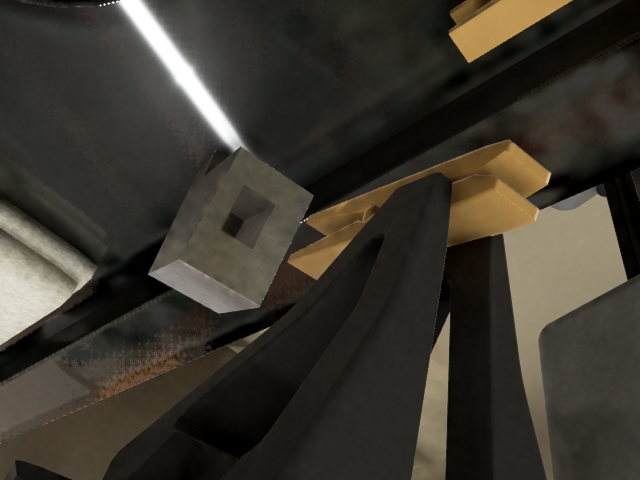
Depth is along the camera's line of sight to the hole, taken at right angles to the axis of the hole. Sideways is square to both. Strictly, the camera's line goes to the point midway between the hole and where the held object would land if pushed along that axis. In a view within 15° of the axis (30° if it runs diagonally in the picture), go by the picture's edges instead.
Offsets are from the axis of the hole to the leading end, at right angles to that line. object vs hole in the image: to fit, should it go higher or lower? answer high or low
high
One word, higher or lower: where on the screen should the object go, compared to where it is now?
higher
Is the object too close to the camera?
No.
